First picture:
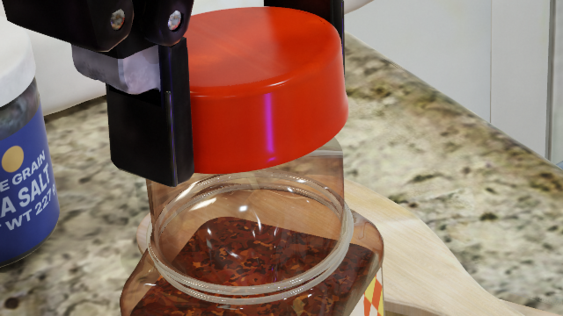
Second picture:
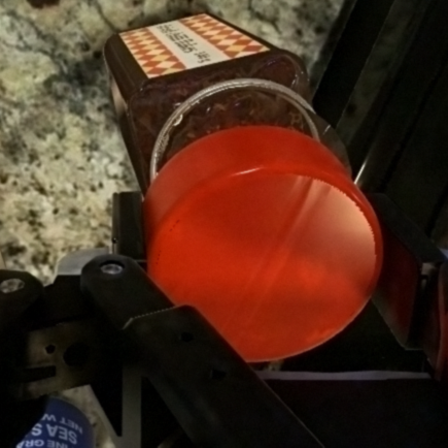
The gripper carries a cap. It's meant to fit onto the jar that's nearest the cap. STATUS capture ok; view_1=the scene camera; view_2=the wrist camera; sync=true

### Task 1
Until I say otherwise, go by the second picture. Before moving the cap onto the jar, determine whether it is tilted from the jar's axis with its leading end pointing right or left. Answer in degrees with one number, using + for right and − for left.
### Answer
5
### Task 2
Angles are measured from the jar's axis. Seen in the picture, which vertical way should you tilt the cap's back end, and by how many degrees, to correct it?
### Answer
Up, 6°
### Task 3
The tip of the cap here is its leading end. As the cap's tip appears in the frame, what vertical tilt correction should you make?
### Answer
Tip tilted down
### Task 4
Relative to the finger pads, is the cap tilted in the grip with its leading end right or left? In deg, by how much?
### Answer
1° left
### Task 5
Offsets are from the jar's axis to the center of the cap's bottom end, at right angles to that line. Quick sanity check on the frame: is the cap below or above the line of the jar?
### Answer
Below
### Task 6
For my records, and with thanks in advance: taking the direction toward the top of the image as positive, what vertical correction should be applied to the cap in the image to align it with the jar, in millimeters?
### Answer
+5.3 mm
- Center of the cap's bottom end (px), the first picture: [239, 124]
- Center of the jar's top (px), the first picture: [243, 161]
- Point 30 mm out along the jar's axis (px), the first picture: [233, 58]
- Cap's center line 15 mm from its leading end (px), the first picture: [232, 70]
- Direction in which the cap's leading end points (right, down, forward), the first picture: [0.10, 0.89, 0.44]
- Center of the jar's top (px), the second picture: [262, 194]
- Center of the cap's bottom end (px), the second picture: [246, 223]
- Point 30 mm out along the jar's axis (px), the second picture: [303, 245]
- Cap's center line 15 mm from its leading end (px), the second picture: [258, 256]
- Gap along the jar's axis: 6.3 mm
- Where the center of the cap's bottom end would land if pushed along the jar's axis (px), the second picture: [239, 213]
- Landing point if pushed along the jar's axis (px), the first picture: [241, 144]
